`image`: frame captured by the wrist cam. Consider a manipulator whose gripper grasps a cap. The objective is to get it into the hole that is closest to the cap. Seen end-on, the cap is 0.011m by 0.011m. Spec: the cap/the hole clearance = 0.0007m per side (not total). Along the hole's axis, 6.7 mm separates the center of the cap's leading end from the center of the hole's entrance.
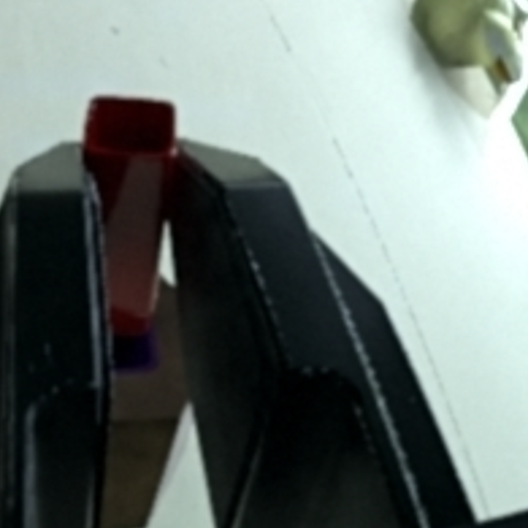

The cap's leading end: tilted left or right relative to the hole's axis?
Right
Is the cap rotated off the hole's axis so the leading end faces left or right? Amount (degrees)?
2 degrees right
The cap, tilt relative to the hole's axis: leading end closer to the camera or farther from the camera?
Farther
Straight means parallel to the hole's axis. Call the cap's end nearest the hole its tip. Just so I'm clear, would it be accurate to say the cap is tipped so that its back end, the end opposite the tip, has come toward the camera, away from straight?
Yes
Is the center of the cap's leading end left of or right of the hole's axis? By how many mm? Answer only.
0.6 mm right
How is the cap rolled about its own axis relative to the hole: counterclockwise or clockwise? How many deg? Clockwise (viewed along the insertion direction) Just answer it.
12 degrees clockwise
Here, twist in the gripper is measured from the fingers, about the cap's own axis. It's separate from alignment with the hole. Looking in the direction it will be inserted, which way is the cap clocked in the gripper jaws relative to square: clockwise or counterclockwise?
Clockwise
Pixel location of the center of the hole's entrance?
[107, 336]
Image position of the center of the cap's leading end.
[115, 309]
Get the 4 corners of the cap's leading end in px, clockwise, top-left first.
[85, 279], [152, 286], [147, 340], [77, 333]
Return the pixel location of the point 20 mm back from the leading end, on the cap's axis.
[123, 214]
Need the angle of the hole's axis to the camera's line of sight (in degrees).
40
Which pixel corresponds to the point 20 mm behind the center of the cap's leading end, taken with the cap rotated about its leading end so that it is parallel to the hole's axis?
[130, 207]
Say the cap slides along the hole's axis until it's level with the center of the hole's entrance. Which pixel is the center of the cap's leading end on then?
[111, 338]
